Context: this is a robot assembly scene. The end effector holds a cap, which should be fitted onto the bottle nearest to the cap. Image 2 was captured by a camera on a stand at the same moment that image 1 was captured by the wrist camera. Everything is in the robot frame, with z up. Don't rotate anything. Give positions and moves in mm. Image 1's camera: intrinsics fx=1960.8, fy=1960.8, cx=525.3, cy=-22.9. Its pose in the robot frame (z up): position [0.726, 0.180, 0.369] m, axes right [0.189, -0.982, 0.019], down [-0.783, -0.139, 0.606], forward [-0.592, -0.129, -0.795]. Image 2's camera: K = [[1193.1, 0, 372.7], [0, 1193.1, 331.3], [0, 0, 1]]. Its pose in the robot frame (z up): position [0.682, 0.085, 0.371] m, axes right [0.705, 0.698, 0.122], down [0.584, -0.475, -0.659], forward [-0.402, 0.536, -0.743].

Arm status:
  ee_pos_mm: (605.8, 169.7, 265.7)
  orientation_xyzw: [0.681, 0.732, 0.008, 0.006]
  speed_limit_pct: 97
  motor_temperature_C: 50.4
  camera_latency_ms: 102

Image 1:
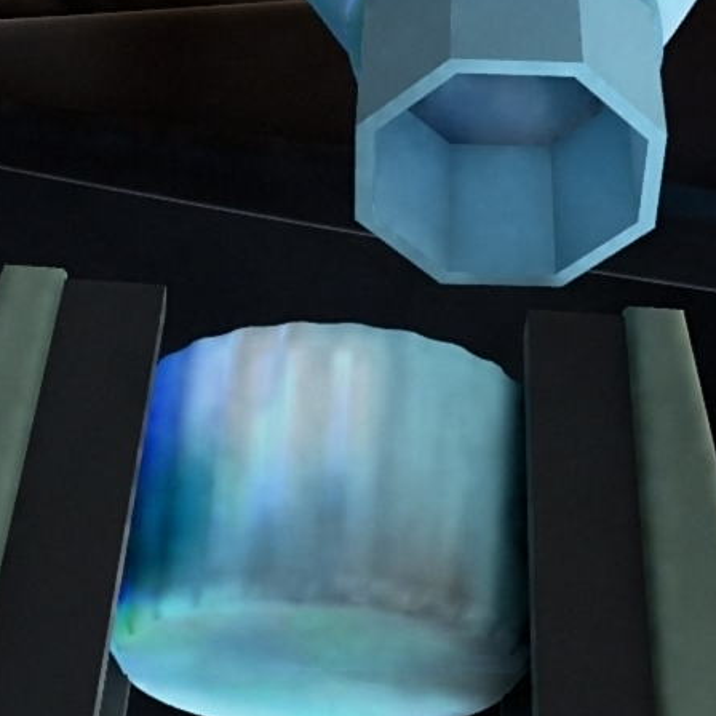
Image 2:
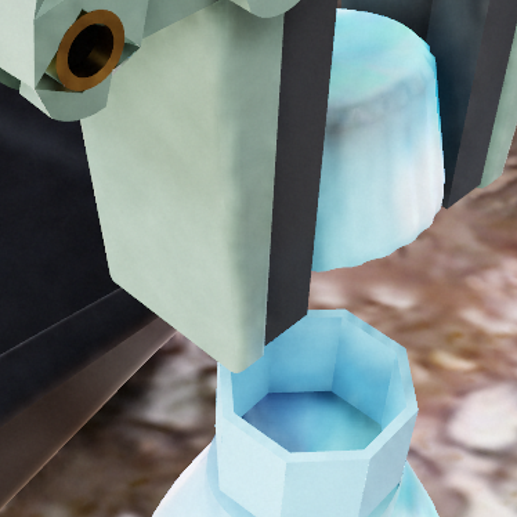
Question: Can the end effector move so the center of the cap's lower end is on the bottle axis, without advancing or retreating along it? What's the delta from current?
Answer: (13.3, -11.3, 0.0)
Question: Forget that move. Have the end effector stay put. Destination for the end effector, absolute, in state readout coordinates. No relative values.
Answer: (605.8, 169.7, 265.7)
